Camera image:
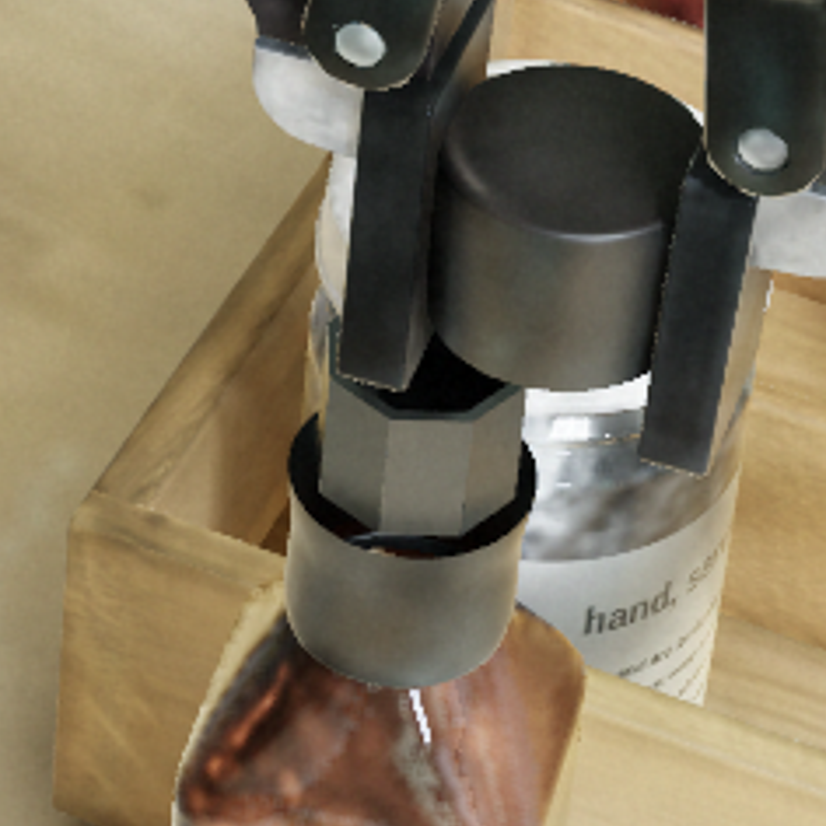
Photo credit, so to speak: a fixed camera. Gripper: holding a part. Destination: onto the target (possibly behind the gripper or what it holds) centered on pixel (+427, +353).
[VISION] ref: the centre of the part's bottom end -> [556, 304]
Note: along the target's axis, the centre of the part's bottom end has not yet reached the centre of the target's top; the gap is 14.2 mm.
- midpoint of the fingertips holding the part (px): [548, 368]
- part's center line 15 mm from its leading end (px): [570, 187]
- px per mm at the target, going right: 9.9
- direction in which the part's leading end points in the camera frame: [-0.08, 0.77, 0.63]
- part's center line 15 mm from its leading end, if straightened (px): [571, 188]
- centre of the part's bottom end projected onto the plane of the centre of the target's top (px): [542, 410]

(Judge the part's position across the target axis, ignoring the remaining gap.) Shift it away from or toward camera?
Away

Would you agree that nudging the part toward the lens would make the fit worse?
Yes

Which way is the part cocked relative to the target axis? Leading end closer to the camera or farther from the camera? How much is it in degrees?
0 deg

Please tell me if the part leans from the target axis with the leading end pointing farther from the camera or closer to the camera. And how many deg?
0 deg
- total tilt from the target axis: 0 deg
